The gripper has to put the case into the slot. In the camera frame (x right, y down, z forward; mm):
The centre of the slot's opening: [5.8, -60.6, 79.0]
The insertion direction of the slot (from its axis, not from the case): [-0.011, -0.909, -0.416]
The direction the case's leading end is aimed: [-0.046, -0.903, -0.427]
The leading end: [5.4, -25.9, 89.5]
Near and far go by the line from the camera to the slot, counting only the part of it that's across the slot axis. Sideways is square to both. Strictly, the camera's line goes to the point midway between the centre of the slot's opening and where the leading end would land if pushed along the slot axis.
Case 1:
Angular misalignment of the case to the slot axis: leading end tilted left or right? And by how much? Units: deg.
left, 2°
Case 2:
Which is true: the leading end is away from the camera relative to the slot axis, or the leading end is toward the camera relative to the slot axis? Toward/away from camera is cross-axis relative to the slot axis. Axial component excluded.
toward
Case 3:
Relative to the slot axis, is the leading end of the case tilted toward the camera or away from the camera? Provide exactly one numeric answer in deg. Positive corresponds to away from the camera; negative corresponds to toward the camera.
-1
